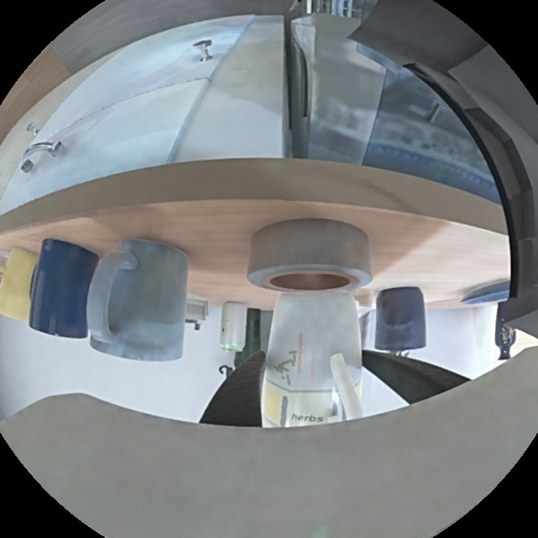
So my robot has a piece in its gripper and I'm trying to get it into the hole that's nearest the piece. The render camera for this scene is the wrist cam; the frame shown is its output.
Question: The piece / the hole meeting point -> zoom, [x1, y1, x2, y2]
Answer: [210, 240, 450, 480]
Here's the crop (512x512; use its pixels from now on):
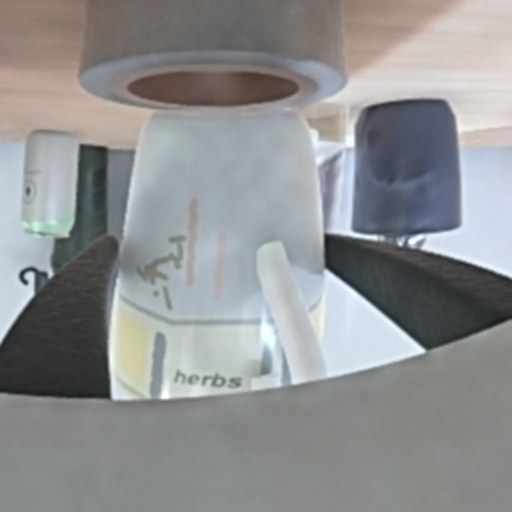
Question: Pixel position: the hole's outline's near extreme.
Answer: [211, 69]
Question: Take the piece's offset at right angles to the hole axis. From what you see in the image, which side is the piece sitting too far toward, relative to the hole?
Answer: The right
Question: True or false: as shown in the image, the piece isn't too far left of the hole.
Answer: True
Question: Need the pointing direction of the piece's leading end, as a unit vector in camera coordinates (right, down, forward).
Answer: [0.00, -1.00, 0.07]
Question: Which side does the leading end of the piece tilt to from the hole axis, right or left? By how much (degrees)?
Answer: 0°
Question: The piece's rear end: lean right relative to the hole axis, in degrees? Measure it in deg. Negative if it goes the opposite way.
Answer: 0
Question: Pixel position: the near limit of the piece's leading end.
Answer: [227, 115]
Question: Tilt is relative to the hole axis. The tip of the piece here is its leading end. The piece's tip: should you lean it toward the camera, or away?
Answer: away
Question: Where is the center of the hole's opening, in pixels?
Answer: [213, 91]
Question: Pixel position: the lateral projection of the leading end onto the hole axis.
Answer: [212, 115]
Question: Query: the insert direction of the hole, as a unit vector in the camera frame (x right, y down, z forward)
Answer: [0.05, -0.96, 0.27]
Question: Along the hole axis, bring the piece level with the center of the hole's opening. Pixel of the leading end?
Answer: [226, 86]
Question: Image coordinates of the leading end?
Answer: [226, 111]
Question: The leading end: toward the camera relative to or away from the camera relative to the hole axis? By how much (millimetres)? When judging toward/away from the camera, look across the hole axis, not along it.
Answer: Can't tell exactly from this view: probably between 15.0 mm toward and 2.0 mm toward. A closer look or another angle would help.
